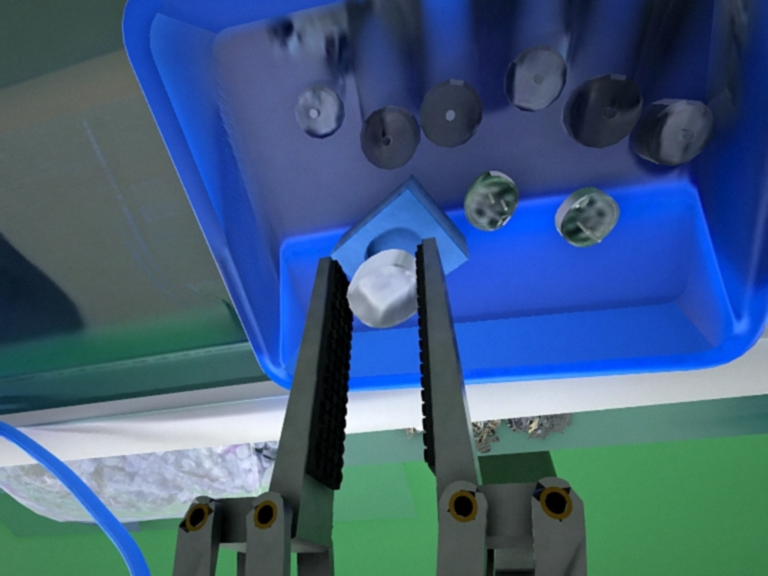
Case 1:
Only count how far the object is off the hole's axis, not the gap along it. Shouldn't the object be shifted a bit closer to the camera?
No
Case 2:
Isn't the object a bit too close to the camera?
Yes
